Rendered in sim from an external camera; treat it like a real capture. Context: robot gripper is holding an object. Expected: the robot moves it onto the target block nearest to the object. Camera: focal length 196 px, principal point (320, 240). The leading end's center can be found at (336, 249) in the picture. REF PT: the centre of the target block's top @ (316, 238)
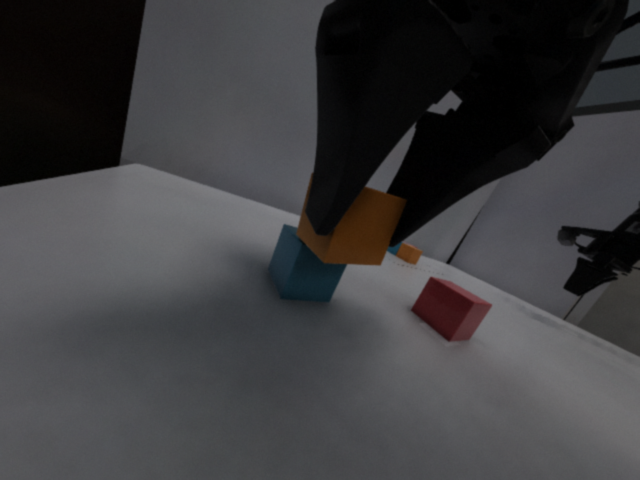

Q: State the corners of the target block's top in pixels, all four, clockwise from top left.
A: (283, 223), (326, 235), (352, 255), (302, 243)
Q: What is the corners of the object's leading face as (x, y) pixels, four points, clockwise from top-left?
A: (295, 234), (344, 240), (381, 266), (323, 263)
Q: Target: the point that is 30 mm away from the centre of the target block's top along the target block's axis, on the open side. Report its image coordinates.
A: (332, 200)
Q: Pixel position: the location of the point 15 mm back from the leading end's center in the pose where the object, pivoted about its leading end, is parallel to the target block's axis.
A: (345, 227)
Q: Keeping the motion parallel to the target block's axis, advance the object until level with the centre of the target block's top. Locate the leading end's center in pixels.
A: (333, 254)
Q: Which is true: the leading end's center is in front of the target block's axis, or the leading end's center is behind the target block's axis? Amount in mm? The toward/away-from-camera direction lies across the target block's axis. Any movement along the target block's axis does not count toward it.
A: Unclear from this view: somewhere between 24 mm in front and 10 mm in front. I'd look again from closer, or from another side.
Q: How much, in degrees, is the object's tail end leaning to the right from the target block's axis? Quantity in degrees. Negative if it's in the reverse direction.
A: -5.9
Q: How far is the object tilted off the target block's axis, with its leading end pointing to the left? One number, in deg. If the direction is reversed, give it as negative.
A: -5.9
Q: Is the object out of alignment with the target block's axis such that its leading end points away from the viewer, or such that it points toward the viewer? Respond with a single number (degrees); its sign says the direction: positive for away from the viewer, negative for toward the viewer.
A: 4.7
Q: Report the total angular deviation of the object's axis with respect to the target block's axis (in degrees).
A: 7.5
